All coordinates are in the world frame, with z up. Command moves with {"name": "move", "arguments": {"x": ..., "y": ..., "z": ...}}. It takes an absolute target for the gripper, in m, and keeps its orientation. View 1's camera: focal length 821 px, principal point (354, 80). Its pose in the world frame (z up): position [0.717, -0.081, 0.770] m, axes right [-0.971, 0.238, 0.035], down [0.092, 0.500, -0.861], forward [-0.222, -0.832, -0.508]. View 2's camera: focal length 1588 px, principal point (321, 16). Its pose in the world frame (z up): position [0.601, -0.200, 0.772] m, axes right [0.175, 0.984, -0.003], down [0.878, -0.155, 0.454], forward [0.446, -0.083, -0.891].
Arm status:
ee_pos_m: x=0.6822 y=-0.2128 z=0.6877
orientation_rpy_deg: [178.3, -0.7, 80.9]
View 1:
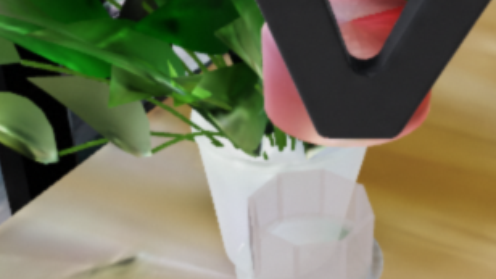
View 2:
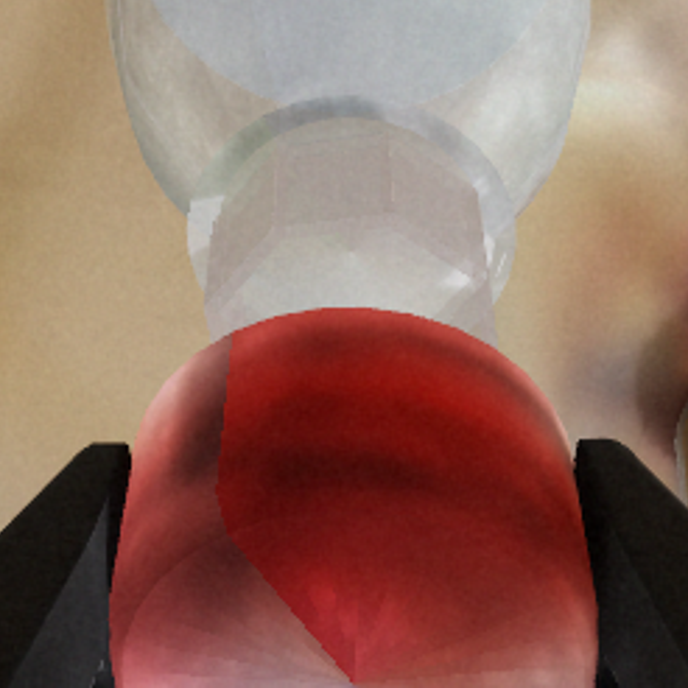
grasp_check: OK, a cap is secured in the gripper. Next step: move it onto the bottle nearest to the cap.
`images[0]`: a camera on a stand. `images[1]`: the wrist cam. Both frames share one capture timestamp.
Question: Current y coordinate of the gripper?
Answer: -0.2128 m
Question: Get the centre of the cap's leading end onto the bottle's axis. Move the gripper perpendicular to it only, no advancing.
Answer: {"name": "move", "arguments": {"x": 0.6892, "y": -0.2137, "z": 0.6877}}
